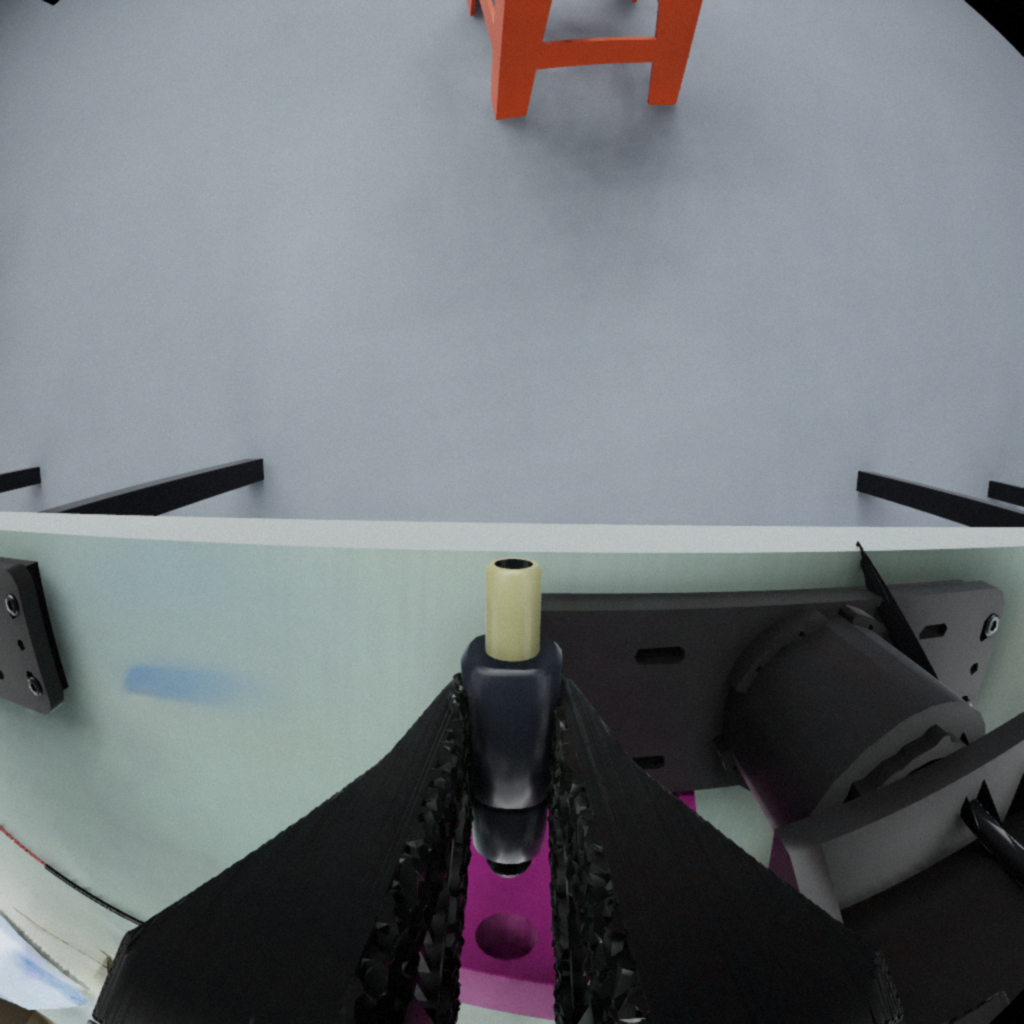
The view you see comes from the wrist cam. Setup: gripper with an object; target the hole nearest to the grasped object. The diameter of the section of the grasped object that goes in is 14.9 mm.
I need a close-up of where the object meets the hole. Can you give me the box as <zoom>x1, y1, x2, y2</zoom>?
<zoom>180, 544, 660, 1024</zoom>
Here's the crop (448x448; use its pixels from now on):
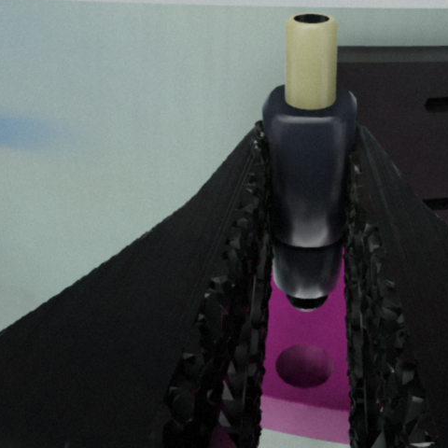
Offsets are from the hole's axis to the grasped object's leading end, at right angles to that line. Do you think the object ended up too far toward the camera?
Yes
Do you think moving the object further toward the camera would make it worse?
Yes
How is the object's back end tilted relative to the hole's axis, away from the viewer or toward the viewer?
away
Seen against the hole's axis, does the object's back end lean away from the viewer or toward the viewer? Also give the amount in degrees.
away, 2°
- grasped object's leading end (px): (306, 299)
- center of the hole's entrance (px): (304, 365)
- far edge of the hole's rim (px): (305, 343)
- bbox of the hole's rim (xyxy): [275, 344, 333, 388]
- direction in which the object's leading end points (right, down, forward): [-0.01, 0.99, 0.17]
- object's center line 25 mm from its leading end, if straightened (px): (309, 222)
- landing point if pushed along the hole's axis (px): (304, 373)
